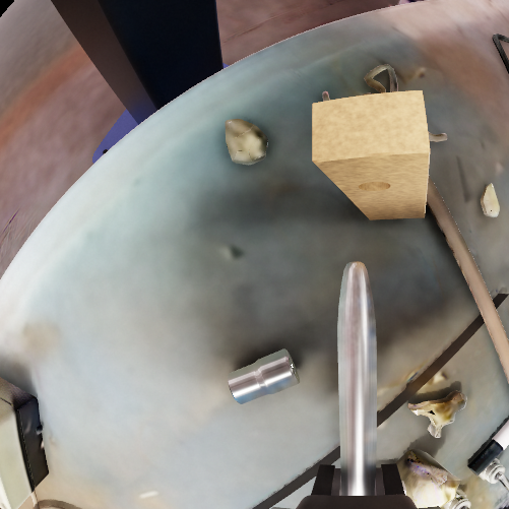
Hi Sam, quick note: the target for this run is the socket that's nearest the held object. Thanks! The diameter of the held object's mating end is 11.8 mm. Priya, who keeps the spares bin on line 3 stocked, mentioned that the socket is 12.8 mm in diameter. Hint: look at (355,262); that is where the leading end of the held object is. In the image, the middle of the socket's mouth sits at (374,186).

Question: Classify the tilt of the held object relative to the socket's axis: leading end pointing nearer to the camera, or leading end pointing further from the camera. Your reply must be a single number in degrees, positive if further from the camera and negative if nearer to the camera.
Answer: 6

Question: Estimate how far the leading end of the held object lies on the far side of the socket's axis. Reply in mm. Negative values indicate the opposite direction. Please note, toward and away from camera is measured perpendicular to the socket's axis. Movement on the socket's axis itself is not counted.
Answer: -3

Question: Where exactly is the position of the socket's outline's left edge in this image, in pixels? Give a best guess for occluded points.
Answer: (358,187)

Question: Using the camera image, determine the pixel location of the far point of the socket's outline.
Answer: (374,190)

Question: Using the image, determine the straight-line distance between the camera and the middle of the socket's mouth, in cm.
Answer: 12.2 cm

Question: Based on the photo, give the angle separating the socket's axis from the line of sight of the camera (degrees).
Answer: 73°

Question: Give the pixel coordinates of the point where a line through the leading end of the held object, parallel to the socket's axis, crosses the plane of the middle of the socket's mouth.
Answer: (352,185)
